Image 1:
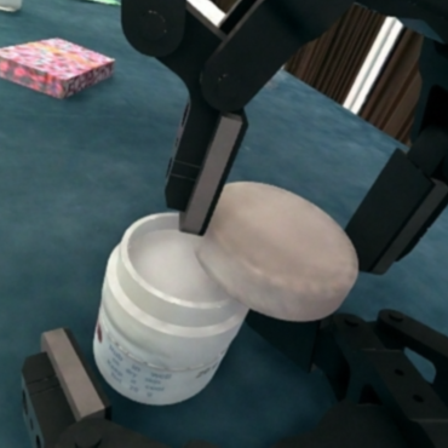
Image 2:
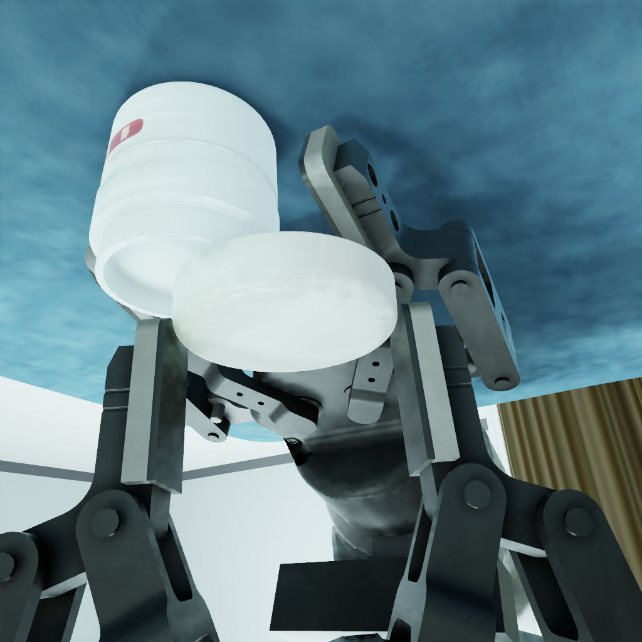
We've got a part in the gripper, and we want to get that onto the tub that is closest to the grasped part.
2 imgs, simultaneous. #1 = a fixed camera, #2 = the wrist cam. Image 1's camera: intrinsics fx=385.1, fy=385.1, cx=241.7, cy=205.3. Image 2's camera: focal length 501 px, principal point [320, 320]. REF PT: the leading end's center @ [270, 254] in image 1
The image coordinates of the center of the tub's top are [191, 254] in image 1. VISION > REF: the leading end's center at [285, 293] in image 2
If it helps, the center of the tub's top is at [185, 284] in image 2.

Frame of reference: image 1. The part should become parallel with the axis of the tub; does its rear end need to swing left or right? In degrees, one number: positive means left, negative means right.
1
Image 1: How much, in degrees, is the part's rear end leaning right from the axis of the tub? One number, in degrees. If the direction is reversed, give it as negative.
1
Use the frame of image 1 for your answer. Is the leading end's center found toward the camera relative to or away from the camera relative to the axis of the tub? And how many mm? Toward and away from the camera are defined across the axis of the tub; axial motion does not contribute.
10 mm away
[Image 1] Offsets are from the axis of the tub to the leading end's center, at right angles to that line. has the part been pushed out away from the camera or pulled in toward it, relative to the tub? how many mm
pushed out away from the camera, 10 mm
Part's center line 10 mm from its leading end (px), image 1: [281, 232]
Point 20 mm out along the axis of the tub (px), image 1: [208, 204]
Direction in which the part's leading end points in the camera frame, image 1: [-0.34, 0.79, 0.51]
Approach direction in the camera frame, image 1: [-0.33, 0.80, 0.50]
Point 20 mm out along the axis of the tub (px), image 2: [180, 355]
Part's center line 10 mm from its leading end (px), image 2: [287, 329]
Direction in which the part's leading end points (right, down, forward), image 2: [-0.06, -0.90, 0.42]
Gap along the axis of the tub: 5 mm
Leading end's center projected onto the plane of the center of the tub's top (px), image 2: [285, 277]
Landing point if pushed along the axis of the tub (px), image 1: [264, 264]
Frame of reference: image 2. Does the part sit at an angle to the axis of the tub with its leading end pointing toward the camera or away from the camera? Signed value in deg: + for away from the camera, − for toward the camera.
-1
